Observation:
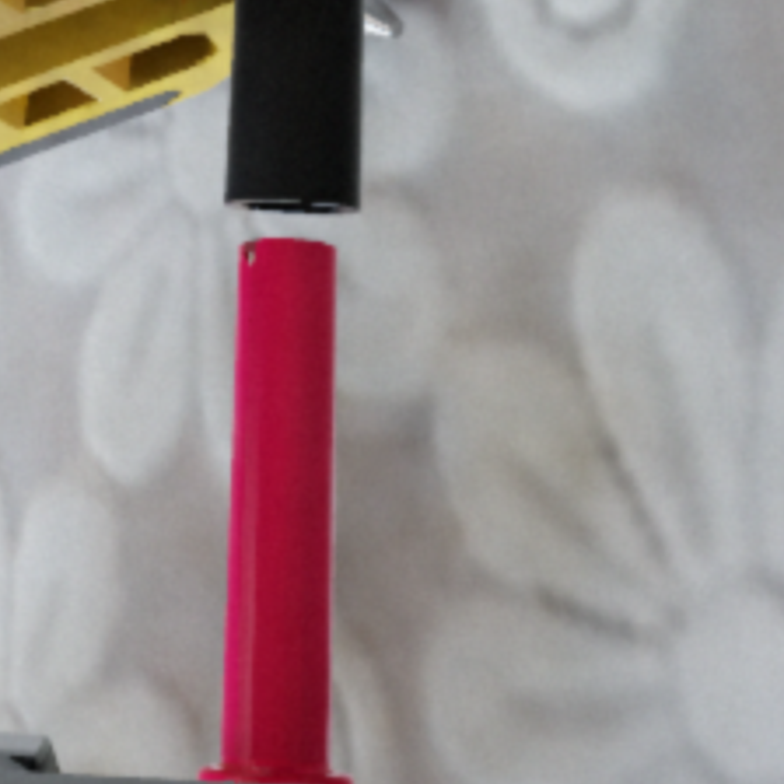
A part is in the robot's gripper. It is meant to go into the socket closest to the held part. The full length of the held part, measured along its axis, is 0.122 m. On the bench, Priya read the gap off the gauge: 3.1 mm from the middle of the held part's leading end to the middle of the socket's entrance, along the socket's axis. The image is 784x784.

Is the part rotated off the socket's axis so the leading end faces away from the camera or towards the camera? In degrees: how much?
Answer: Away, 7°
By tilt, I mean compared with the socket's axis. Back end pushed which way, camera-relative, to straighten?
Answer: Away from the camera.
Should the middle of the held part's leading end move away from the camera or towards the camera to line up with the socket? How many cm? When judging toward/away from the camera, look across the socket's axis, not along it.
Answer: Unclear from this view: somewhere between 0.70 cm towards and 0.50 cm away. A closer look or another angle would help.
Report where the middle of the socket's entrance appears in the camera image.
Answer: (292, 207)
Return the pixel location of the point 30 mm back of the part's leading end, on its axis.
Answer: (278, 689)
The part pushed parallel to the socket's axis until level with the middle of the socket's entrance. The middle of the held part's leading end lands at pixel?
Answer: (289, 207)
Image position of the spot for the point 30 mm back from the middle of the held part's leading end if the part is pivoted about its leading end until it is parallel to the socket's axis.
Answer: (273, 685)
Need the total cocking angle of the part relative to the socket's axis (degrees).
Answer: 7°
